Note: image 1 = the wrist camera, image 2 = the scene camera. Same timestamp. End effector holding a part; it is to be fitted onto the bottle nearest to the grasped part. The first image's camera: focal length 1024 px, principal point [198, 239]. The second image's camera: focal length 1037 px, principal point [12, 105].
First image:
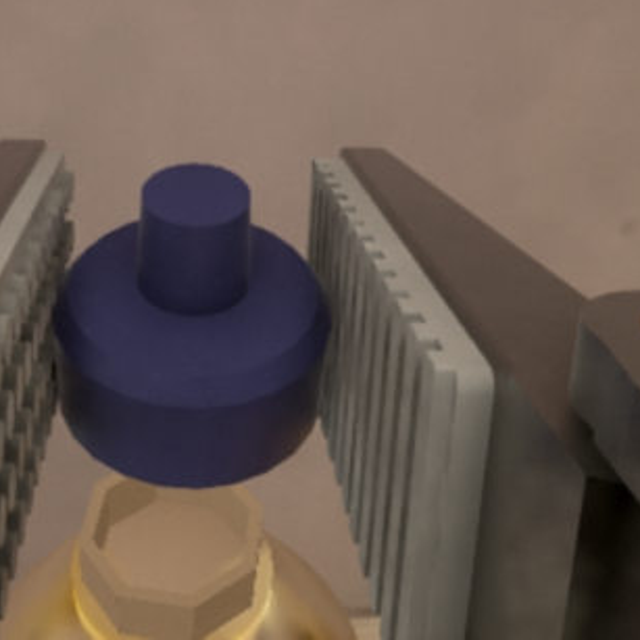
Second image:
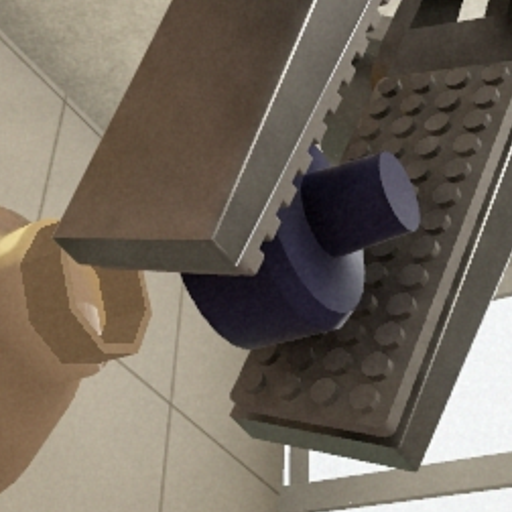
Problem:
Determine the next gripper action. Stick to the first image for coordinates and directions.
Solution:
Shift the part 1.6 mm to the left and 1.7 mm toward the viewer. Then slide it straight on.
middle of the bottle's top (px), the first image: [173, 524]
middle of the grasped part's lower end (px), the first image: [190, 383]
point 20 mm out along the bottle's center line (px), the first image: [173, 393]
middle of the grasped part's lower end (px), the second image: [226, 245]
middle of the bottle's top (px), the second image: [107, 282]
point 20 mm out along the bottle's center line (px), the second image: [237, 242]
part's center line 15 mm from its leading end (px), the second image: [340, 209]
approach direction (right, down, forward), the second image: [-0.74, 0.35, 0.58]
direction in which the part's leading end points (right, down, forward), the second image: [-0.73, 0.35, 0.59]
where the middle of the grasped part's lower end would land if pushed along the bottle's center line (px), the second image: [98, 285]
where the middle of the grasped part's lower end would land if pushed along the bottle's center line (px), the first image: [187, 511]
